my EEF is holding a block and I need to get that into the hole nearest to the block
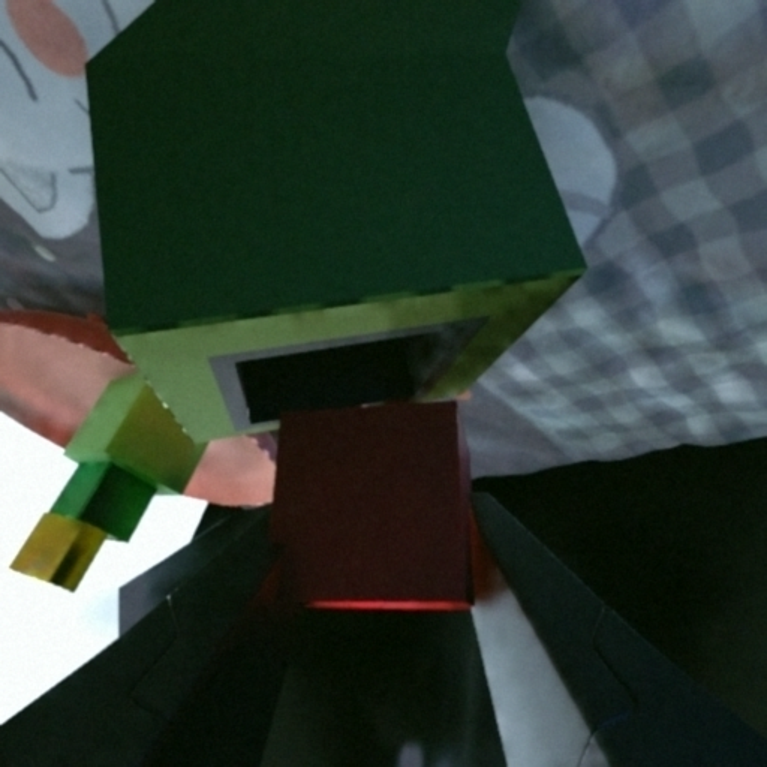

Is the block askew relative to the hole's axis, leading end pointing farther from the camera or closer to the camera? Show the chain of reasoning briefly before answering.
If it were straight, the block would be seen about 79° from end-on
It's seen about 71° from end-on
Its tail end leans 79 - 71 = 8° closer to the camera, so its leading end points farther from the camera
Answer: farther

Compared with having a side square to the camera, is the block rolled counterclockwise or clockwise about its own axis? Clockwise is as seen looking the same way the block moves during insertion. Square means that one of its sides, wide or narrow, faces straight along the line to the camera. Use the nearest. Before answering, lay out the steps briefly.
Across its leading end, its midline runs from (309,439) to (464,430)
Square to the camera, that would run from (305,433) to (463,436)
So it's rolled about 13° counterclockwise
Answer: counterclockwise

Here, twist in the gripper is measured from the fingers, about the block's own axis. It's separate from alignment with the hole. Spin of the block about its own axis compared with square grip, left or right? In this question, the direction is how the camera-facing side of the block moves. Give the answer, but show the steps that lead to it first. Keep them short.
Across its leading end, its midline runs from (309,439) to (464,430)
Square in the fingers, that would run from (306,434) to (463,435)
So it's rolled about 11° left
Answer: left

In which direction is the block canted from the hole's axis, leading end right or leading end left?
right

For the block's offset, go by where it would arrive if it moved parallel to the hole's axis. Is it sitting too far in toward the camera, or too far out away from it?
Too far out away from it

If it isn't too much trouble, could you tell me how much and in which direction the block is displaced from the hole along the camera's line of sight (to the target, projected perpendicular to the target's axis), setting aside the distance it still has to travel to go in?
14.9 mm away from the camera

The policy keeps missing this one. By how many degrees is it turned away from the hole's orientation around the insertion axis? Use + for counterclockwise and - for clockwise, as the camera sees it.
22°

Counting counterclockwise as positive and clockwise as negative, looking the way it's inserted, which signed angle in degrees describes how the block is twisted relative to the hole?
22°

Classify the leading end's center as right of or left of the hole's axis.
right

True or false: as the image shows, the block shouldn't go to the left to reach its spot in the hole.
False

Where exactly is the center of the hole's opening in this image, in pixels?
(344,382)

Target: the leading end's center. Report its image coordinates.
(384,434)

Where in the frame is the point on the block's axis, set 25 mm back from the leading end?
(382,575)

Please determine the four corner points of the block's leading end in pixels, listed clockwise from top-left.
(280,412), (456,399), (469,453), (332,460)

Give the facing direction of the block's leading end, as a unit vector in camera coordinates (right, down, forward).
[0.01, -0.91, 0.41]

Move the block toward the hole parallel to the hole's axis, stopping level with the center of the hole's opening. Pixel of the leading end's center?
(376,398)

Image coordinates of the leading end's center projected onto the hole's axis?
(353,424)
